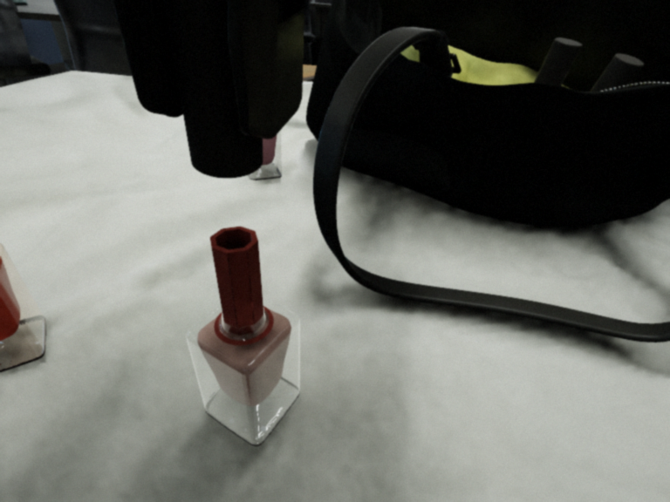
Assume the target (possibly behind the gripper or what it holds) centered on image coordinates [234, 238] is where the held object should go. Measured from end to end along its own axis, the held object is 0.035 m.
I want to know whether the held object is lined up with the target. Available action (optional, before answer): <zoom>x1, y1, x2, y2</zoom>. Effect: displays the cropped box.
<zoom>10, 0, 380, 370</zoom>
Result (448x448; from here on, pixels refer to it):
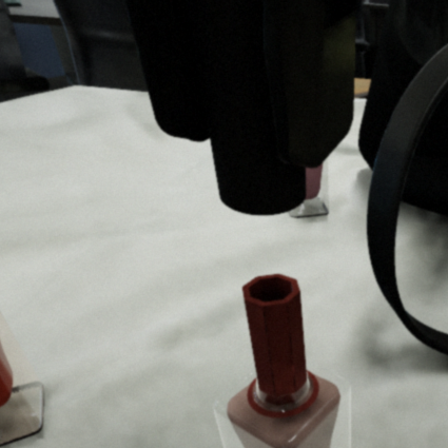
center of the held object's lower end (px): (263, 194)
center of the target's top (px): (271, 288)
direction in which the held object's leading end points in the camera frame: [-0.11, 0.74, 0.67]
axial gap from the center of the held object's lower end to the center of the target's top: 2.0 cm
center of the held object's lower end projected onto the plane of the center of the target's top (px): (273, 277)
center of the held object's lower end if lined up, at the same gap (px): (260, 204)
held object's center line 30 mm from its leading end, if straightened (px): (243, 18)
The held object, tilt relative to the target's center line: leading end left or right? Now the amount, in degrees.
left, 1°
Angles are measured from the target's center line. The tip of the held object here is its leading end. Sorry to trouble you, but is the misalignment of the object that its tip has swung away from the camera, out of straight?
Yes
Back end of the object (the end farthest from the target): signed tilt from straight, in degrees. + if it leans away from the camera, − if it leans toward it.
-7°
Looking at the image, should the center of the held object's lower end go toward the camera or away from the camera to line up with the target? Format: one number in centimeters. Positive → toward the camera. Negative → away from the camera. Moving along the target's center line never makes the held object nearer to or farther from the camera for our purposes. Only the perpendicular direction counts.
+0.5
